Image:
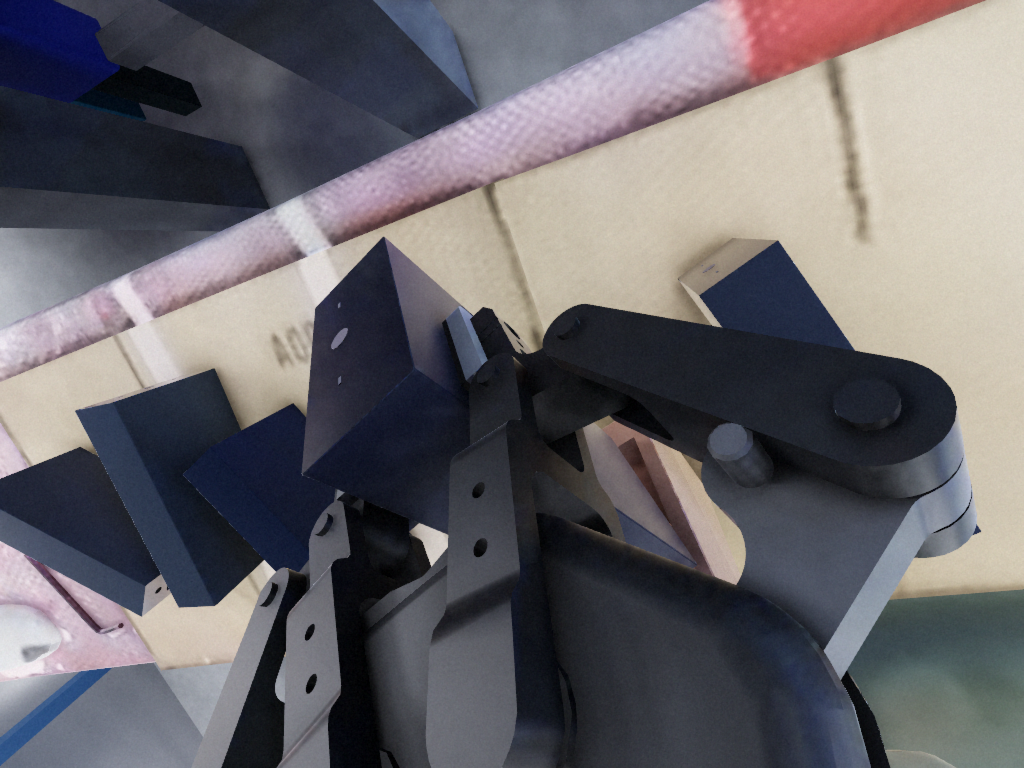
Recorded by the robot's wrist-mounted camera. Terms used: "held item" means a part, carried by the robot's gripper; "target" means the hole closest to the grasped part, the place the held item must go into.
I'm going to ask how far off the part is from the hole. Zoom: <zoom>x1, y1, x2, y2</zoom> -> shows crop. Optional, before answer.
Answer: <zoom>260, 130, 880, 750</zoom>
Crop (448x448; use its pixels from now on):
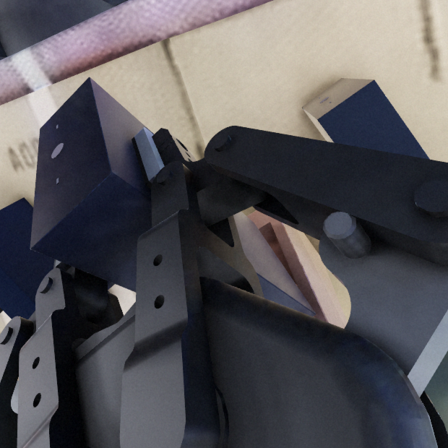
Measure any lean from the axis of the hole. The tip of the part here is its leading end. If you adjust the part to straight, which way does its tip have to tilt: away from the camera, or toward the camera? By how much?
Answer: Toward the camera, 7 degrees
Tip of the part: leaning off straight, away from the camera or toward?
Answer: Away
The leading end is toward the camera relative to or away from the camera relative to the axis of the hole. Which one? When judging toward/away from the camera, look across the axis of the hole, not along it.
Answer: Toward
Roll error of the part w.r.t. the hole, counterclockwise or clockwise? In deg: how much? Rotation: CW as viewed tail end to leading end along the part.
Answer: 9° counterclockwise
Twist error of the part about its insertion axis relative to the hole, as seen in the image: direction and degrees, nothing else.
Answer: counterclockwise 9°
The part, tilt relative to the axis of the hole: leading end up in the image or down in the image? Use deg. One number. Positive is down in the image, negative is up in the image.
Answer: -2
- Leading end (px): (260, 277)
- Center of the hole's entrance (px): (263, 279)
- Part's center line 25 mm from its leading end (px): (241, 264)
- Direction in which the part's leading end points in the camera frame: [0.61, 0.49, 0.62]
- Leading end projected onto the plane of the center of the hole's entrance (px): (265, 281)
